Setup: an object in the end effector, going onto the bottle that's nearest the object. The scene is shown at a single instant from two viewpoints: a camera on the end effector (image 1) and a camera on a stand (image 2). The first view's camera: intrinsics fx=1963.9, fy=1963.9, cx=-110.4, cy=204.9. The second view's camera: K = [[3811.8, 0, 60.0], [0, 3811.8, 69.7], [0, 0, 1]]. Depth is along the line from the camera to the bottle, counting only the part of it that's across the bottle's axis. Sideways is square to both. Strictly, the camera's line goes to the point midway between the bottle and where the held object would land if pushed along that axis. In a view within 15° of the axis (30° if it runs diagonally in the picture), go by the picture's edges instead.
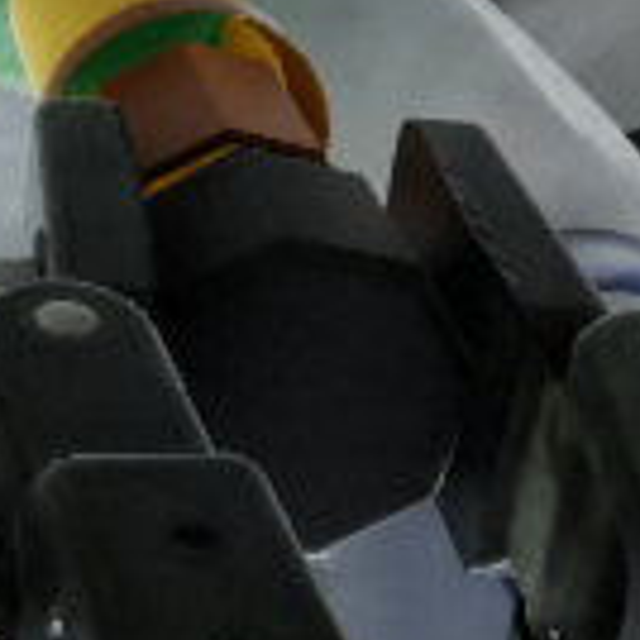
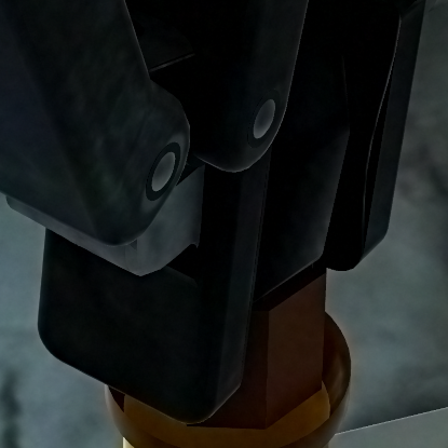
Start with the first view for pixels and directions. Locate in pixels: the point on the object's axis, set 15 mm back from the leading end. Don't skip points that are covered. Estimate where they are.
[284, 371]

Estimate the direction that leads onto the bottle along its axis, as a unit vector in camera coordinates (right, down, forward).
[-0.08, -0.47, 0.88]

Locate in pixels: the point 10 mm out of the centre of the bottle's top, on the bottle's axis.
[260, 307]

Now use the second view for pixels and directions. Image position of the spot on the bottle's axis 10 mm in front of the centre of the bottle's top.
[231, 172]

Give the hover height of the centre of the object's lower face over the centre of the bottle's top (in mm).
2.4

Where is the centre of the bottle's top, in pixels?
[230, 241]

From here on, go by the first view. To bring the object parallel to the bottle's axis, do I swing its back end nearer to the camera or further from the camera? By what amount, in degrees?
7 degrees further

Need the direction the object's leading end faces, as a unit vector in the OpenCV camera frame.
[-0.01, -0.37, 0.93]

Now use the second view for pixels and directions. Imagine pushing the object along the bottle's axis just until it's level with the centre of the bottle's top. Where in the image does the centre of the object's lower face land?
[199, 238]

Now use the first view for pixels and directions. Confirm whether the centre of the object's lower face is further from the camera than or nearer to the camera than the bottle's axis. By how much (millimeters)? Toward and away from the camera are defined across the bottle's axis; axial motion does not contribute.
3.3 mm further

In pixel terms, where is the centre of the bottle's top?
[231, 245]

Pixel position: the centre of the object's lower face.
[250, 290]

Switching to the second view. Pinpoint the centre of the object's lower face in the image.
[199, 222]

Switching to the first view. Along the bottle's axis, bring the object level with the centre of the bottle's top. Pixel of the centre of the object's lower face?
[243, 276]

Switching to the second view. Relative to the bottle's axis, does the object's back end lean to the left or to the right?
right

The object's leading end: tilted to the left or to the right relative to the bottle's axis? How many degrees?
7 degrees left
